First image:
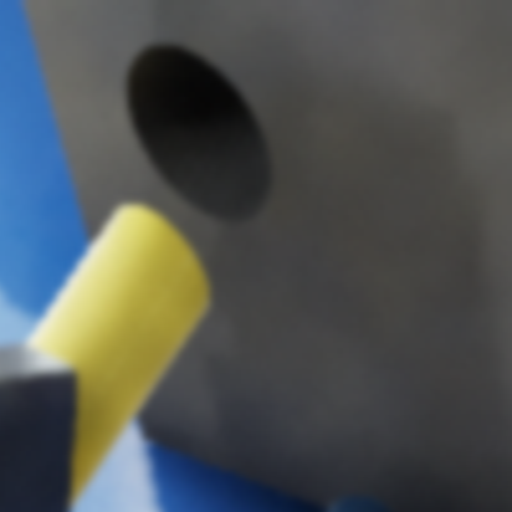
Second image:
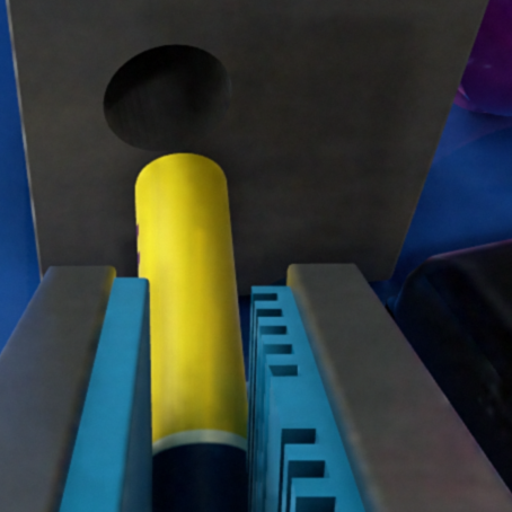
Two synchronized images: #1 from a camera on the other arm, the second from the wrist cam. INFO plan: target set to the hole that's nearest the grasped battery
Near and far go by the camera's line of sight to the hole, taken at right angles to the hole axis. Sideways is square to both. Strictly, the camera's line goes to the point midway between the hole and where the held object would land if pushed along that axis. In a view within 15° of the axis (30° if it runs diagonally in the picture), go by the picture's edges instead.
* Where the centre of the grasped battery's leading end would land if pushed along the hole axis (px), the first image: (210, 183)
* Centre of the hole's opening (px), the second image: (167, 100)
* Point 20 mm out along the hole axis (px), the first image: (93, 307)
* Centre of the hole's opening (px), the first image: (199, 136)
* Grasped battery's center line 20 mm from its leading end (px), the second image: (190, 332)
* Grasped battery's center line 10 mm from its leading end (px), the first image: (105, 345)
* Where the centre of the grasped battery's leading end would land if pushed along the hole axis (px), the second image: (168, 128)
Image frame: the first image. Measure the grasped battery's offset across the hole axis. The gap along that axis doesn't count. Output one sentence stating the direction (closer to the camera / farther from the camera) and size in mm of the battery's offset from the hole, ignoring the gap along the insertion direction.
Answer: The battery is 3.1 mm farther from the camera.
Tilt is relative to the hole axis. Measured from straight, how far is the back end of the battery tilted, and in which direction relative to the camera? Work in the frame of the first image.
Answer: 8°, away from the camera
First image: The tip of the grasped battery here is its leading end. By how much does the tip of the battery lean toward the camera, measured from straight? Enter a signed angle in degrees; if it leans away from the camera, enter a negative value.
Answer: 8°
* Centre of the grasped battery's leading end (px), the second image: (180, 182)
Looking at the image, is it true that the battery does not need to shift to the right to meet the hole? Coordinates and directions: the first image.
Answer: Yes
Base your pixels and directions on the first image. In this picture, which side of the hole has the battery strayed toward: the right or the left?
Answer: It has strayed toward the right.
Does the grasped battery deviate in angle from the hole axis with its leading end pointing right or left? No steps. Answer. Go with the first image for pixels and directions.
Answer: Right
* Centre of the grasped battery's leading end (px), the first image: (164, 257)
